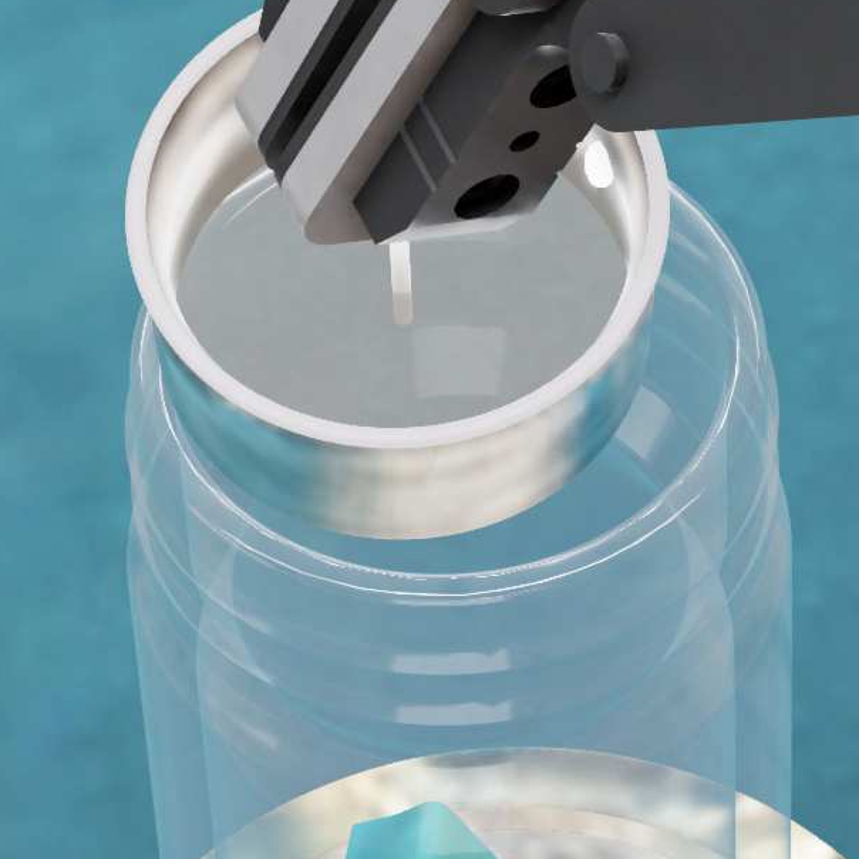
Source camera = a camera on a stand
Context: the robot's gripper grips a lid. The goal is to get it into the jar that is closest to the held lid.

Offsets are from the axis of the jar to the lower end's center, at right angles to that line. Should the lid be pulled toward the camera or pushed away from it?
pushed
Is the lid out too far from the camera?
No
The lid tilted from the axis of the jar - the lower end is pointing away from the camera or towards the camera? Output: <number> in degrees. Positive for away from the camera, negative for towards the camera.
11
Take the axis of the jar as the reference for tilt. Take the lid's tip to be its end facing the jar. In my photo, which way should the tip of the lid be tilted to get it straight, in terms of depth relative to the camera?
Toward the camera
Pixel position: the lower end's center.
(403, 320)
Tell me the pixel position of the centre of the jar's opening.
(447, 348)
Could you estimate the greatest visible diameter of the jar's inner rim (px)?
564
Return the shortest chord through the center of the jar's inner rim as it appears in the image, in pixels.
426
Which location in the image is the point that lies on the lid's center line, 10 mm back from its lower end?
(400, 268)
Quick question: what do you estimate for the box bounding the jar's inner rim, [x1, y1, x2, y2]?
[166, 138, 730, 568]
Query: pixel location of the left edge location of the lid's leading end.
(155, 335)
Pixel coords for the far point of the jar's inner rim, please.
(434, 136)
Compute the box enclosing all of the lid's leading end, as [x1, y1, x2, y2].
[155, 108, 651, 539]
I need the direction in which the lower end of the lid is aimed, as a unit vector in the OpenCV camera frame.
[0.04, 0.46, 0.89]
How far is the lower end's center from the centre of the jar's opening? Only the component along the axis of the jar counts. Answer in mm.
6.3 mm
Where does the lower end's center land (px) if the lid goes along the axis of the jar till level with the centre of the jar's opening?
(406, 362)
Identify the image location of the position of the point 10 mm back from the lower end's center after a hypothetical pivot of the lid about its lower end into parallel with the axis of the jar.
(399, 252)
